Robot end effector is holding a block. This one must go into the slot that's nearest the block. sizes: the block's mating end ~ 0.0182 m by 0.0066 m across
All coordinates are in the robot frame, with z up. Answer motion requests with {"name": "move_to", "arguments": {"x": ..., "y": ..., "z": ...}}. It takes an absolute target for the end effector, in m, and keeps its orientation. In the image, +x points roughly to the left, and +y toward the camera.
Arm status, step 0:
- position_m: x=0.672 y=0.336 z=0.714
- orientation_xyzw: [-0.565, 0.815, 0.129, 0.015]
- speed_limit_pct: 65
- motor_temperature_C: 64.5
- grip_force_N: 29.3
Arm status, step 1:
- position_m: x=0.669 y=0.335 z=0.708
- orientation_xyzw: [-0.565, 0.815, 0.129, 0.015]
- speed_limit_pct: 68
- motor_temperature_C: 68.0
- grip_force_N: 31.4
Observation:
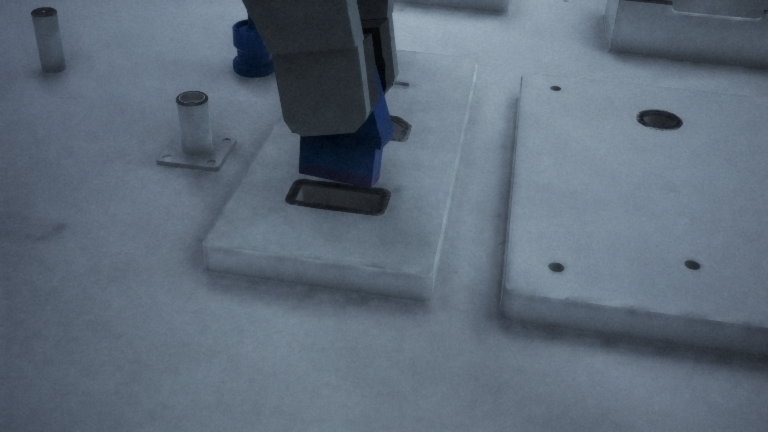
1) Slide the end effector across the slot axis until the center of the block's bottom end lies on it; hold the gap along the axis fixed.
{"name": "move_to", "arguments": {"x": 0.669, "y": 0.336, "z": 0.708}}

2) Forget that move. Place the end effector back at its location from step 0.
{"name": "move_to", "arguments": {"x": 0.672, "y": 0.336, "z": 0.714}}
